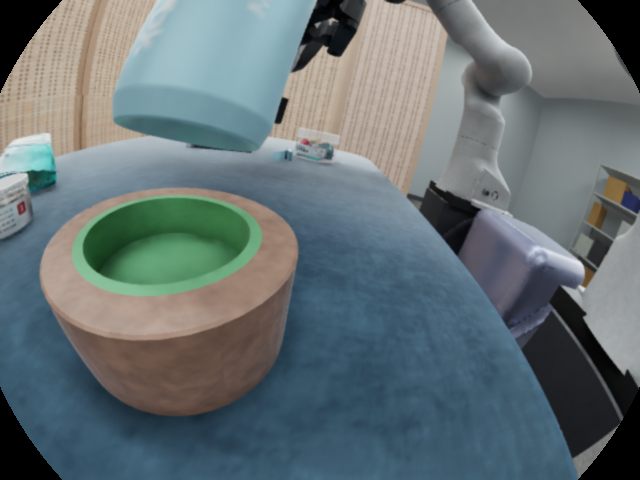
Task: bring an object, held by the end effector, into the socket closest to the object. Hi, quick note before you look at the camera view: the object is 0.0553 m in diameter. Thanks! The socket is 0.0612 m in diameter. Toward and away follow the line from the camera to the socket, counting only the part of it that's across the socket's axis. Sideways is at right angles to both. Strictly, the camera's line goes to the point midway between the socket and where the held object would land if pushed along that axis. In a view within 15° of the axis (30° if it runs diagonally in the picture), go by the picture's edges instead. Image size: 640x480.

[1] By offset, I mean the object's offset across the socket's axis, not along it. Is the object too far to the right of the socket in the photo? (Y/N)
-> Y
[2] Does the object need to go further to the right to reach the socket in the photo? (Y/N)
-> N
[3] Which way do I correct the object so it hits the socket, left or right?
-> left
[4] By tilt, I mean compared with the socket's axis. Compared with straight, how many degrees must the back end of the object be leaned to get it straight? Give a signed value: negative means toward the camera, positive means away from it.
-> -12°
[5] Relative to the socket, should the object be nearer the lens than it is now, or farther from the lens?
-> Nearer
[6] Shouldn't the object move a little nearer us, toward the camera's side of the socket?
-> Yes
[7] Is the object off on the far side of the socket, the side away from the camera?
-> Yes
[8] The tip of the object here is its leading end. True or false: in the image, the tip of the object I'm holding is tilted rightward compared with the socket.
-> False
